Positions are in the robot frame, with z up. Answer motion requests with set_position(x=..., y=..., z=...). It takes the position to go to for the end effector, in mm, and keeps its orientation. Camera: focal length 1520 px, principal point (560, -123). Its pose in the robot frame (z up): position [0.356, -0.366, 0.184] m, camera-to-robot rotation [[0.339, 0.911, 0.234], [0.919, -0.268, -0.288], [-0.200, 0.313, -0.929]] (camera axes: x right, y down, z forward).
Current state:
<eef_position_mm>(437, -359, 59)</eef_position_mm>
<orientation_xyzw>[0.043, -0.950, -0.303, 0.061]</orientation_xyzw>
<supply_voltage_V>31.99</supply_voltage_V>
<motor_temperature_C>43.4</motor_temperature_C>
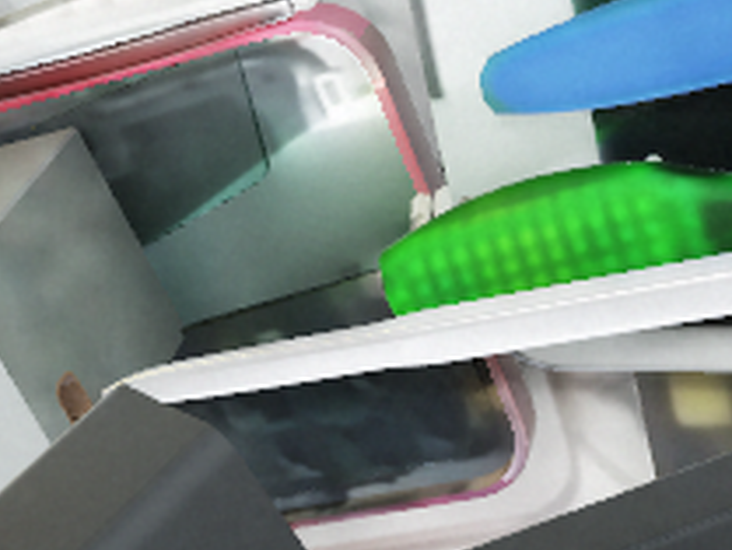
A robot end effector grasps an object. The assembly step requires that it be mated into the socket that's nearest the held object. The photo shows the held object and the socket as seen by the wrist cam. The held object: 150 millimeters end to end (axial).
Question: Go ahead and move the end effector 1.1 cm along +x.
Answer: set_position(x=448, y=-359, z=59)

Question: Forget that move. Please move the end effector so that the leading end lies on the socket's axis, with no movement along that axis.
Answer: set_position(x=436, y=-359, z=62)

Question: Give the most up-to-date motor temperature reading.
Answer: 43.4 C
